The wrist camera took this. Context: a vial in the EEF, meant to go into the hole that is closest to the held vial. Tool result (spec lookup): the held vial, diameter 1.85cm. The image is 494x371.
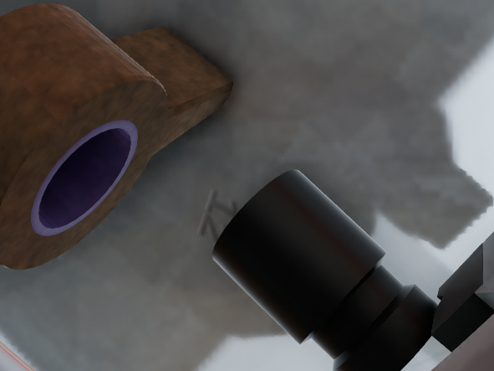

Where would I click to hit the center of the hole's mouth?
(86, 179)
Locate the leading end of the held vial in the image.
(257, 215)
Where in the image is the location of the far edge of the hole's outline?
(106, 192)
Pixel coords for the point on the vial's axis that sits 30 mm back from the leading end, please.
(403, 354)
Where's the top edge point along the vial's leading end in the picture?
(300, 172)
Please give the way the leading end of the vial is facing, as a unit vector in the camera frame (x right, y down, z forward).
[-0.73, -0.68, 0.12]
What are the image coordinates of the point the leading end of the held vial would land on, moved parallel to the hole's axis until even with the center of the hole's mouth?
(147, 120)
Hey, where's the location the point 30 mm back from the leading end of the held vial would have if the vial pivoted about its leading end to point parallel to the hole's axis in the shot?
(408, 342)
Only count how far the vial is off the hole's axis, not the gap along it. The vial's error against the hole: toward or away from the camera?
Away
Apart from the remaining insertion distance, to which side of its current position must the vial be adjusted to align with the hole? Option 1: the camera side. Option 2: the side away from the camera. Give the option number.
1
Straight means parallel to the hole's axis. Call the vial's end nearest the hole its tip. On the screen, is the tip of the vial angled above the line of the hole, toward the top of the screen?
Yes
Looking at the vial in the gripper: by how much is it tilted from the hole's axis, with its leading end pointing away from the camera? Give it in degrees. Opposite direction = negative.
6
